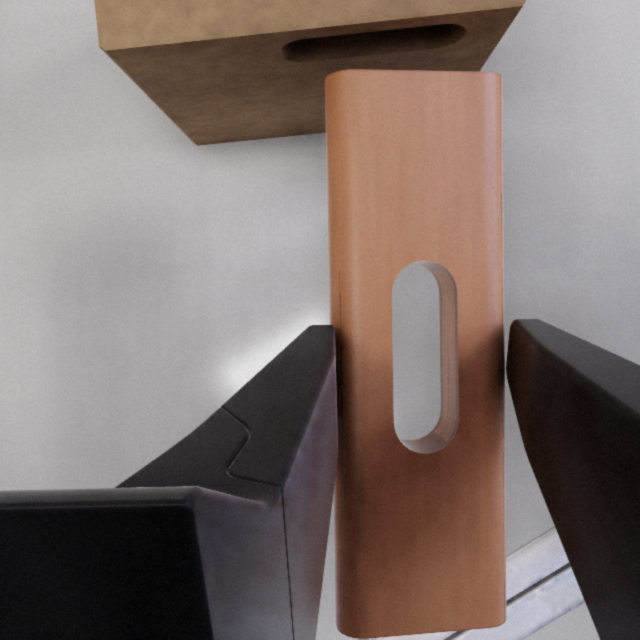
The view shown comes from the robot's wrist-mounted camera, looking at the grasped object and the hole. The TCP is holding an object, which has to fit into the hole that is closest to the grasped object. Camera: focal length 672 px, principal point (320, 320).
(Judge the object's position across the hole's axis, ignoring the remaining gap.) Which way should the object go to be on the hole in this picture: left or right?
left

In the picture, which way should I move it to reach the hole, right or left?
left

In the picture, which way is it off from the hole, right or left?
right

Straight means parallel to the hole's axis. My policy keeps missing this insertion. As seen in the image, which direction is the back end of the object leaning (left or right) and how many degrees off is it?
Left, 4 degrees

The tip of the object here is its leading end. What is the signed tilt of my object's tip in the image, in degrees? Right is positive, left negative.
4°
